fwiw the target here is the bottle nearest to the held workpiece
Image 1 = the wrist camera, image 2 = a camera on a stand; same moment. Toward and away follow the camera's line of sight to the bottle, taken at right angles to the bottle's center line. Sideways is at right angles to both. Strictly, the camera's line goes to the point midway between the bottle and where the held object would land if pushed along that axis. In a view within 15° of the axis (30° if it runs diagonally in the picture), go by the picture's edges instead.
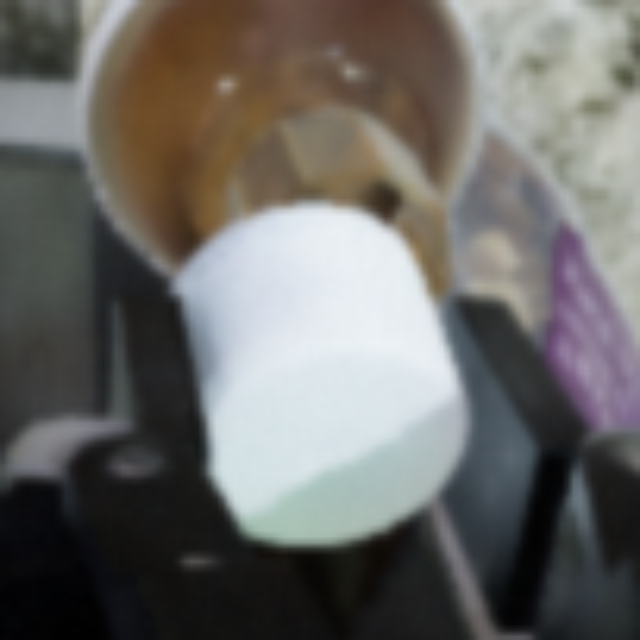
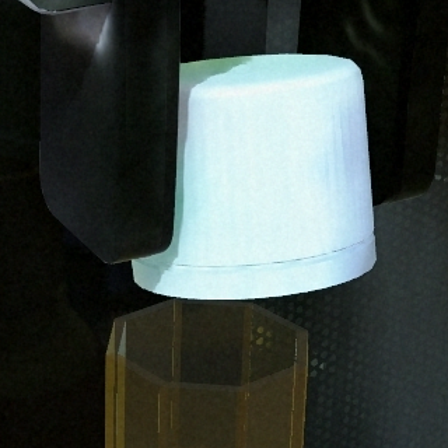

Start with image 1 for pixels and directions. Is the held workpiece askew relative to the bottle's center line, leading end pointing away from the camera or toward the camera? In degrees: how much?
Toward, 12°
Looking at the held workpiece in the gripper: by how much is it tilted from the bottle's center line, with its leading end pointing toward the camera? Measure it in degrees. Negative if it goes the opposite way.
12
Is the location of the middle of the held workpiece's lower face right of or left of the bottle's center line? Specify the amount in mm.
Left, 8 mm
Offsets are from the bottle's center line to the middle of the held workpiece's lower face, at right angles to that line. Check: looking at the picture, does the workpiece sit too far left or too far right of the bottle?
Too far left
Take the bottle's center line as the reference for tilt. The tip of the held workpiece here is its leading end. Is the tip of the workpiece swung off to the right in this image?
Yes.
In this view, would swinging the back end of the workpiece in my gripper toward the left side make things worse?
Yes
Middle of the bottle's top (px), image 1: [353, 265]
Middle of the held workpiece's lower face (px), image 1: [294, 311]
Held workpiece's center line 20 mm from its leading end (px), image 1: [316, 429]
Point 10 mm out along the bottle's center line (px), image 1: [368, 301]
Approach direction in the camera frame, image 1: [0.03, -0.36, 0.93]
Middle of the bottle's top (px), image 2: [207, 342]
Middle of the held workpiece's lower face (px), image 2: [253, 268]
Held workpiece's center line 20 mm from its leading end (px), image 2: [240, 108]
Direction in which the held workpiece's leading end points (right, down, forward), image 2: [0.10, 0.98, 0.19]
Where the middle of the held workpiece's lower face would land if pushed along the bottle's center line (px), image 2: [251, 320]
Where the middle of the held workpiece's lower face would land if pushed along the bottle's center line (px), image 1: [286, 285]
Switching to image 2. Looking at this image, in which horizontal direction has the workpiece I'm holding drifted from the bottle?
To the right.
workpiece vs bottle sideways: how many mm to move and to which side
5 mm, left
